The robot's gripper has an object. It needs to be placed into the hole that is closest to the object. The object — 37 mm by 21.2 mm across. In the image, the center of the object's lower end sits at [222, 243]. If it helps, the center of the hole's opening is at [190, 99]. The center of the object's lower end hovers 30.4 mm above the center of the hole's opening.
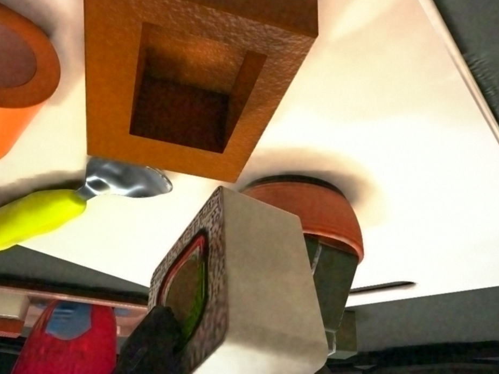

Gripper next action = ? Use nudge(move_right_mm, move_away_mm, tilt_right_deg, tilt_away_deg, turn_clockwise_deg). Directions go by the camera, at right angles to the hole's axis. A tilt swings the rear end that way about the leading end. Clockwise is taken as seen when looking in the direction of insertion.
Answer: nudge(-12.4, -16.6, -5, 20, -16)
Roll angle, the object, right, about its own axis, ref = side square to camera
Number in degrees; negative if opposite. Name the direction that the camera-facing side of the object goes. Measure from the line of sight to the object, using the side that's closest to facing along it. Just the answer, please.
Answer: 31
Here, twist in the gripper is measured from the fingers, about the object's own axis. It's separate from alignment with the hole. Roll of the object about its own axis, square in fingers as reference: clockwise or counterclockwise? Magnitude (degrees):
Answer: 1° clockwise
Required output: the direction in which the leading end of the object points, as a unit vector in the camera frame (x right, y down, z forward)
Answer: [-0.12, -0.64, 0.76]
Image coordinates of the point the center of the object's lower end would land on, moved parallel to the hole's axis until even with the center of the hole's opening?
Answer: [232, 142]
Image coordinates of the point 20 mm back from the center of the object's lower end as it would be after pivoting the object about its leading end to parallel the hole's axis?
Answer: [213, 326]
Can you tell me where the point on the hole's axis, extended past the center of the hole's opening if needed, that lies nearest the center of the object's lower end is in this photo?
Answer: [171, 209]
